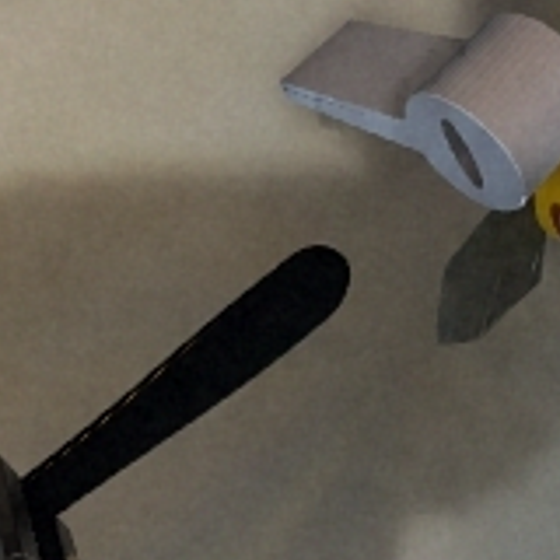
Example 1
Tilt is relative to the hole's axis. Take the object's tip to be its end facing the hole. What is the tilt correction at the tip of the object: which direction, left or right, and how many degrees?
Left, 4°
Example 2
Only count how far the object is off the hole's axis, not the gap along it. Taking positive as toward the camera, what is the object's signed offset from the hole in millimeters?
+16 mm
